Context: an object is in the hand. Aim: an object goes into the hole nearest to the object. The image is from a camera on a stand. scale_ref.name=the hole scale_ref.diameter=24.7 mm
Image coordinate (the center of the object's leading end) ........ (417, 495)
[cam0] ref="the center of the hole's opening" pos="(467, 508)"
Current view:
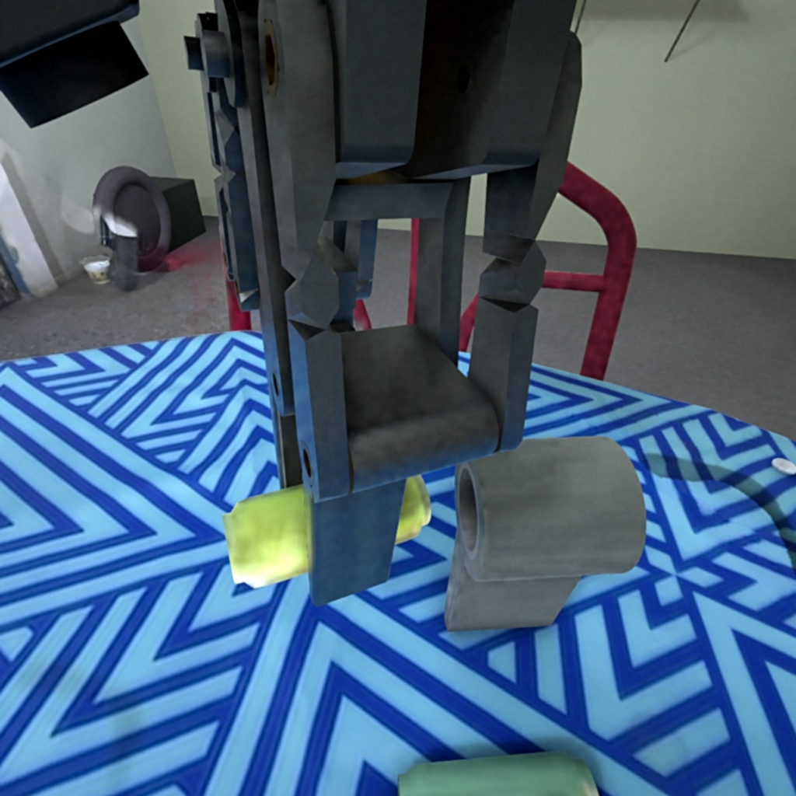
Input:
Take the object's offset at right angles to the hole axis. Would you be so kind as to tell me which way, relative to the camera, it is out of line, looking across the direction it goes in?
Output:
Away from the camera
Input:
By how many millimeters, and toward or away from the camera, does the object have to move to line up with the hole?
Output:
3.4 mm toward the camera.
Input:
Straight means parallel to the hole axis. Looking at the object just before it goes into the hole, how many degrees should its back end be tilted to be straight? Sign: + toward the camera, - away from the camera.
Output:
-16°
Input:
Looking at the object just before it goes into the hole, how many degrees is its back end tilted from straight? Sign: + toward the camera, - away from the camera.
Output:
+16°
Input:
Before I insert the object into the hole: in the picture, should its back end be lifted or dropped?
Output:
Lifted
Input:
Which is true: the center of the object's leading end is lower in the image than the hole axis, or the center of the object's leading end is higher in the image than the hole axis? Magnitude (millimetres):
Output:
4.7 mm higher
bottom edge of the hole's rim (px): (470, 551)
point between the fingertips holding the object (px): (331, 533)
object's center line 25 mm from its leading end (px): (340, 517)
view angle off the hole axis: 78°
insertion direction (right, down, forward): [1.00, -0.03, 0.07]
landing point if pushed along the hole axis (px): (464, 493)
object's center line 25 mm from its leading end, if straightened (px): (336, 499)
